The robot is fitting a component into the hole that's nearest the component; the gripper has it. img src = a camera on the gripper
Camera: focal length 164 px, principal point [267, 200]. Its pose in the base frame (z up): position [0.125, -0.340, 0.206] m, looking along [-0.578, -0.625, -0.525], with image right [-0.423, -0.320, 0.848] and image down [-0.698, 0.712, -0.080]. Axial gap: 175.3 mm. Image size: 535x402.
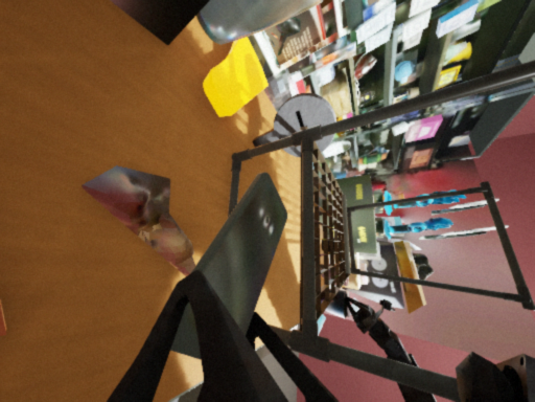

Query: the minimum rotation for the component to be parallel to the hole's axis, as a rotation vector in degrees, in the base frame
[1, 0, 3]
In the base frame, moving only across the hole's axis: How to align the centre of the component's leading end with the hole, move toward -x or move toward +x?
-x
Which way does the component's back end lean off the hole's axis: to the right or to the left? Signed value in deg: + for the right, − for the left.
-2
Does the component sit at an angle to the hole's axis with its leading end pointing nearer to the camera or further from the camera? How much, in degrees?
Further, 2°
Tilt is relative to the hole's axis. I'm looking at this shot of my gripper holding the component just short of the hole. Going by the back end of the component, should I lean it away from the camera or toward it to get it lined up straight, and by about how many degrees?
Away from the camera, 2°
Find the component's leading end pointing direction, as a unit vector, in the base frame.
[-0.05, -1.00, 0.01]
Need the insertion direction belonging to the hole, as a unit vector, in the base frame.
[0.00, -1.00, 0.00]
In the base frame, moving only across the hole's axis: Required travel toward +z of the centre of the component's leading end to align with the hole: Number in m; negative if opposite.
-0.0025
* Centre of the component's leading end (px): [275, 194]
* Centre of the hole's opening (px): [302, 130]
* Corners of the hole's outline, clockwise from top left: [293, 112], [299, 110], [310, 147], [305, 148]
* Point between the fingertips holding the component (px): [224, 300]
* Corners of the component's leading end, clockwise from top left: [261, 173], [268, 171], [288, 212], [281, 212]
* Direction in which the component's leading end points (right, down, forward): [0.35, -0.68, 0.65]
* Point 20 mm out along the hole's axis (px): [300, 135]
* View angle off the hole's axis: 26°
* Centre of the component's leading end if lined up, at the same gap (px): [275, 196]
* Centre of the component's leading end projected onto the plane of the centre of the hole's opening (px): [303, 128]
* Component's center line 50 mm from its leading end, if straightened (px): [260, 229]
